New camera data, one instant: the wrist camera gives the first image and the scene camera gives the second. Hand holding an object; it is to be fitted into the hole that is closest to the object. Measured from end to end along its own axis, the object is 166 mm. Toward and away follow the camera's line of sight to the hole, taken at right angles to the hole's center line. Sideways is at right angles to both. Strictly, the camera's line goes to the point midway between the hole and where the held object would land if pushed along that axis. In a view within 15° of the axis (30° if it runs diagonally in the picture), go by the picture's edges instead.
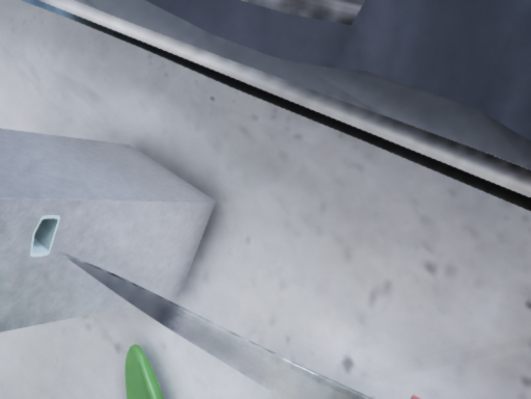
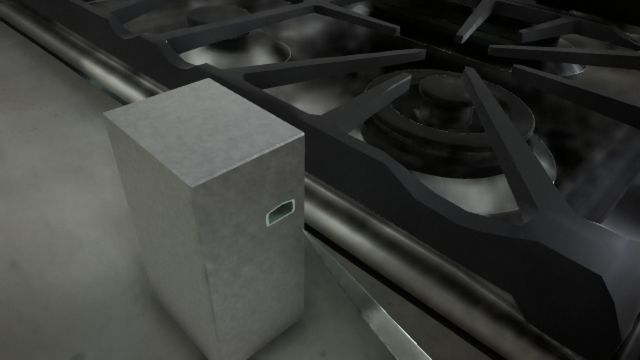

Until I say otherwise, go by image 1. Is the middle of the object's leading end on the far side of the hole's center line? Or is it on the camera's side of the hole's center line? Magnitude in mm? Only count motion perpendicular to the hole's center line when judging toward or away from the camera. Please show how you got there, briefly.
Image 1: leading end at x=62, y=253, hole at x=43, y=236
Image 2: leading end at x=298, y=225, hole at x=280, y=211
Let g be the gap along the axis, d the offset away from image 1's camera, and s the offset downward in image 1
s ≈ -0.1 mm
In image 1 it looks 5.4 mm out along the axis: 0.68 g + 0.74 d = 5.4
In image 2 it looks 0.3 mm across the axis (down is positive): 0.97 d + 0.25 s = 0.3
Solving: g = 7.6 mm, d = 0.3 mm
Answer: Far side, 0.3 mm

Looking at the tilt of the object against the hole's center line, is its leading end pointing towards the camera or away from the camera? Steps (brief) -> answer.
If it were straight, the object would be seen about 45° from end-on
It's seen about 61° from end-on
Its tail end leans 61 - 45 = 16° away from the camera, so its leading end points towards the camera
Answer: Towards

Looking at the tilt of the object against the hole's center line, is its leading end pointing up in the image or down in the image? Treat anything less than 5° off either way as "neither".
Down

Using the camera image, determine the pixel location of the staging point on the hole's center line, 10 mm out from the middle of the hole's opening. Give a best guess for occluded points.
x=66, y=258

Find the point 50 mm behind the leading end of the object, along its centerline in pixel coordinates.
x=259, y=364

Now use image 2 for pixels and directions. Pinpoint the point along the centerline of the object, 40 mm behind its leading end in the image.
x=399, y=341

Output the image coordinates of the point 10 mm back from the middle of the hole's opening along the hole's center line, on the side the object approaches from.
x=304, y=229

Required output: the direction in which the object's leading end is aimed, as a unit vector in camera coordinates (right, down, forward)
[-0.65, -0.68, 0.34]

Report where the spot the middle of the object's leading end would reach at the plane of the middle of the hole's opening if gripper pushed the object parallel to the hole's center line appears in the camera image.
x=280, y=212

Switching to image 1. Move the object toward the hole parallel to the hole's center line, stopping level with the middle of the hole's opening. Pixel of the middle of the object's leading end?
x=44, y=236
